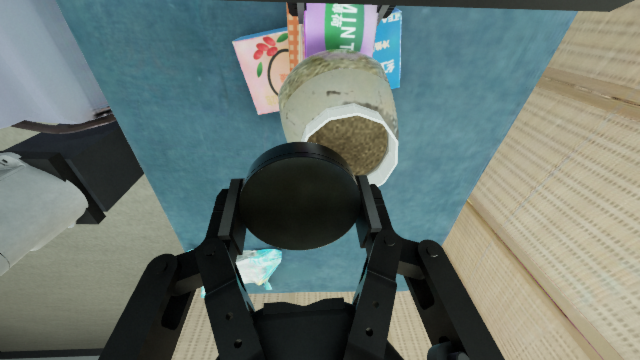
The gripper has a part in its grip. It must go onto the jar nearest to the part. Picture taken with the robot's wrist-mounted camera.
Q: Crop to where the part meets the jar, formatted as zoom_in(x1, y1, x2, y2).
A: zoom_in(150, 20, 460, 330)
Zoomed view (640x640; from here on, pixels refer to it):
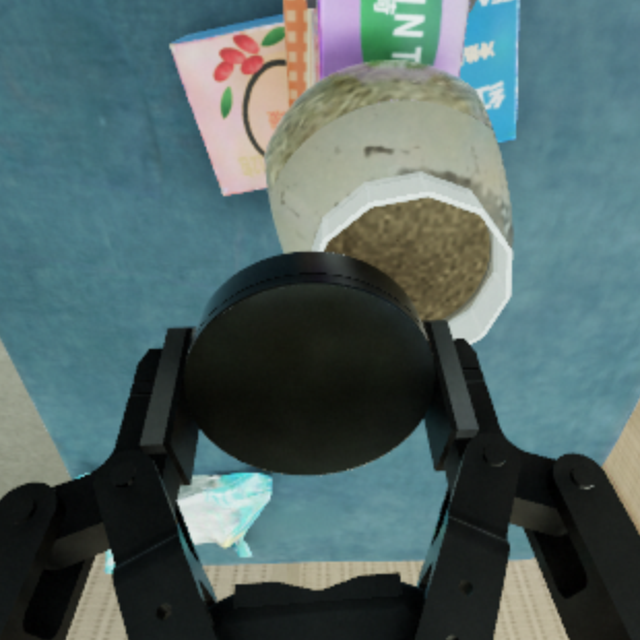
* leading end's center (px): x=311, y=354
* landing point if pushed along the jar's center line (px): x=312, y=339
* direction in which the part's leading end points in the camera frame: [-0.09, -0.55, 0.83]
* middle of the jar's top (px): x=410, y=292
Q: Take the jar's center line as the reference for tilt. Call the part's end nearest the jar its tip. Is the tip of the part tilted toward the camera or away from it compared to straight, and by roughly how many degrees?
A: Away from the camera, 4°
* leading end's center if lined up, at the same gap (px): x=414, y=306
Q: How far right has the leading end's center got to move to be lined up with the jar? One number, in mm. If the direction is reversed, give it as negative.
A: 29.5
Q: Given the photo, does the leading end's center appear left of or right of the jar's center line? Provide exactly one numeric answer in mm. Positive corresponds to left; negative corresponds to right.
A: 29.5
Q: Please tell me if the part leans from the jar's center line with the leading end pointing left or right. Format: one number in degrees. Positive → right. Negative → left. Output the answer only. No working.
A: -3
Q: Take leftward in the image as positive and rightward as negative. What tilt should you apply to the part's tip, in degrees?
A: -3°
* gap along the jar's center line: 7.1 mm
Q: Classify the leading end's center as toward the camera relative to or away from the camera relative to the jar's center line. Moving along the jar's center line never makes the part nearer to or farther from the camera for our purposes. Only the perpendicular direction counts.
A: away
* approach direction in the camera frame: [-0.04, -0.61, 0.79]
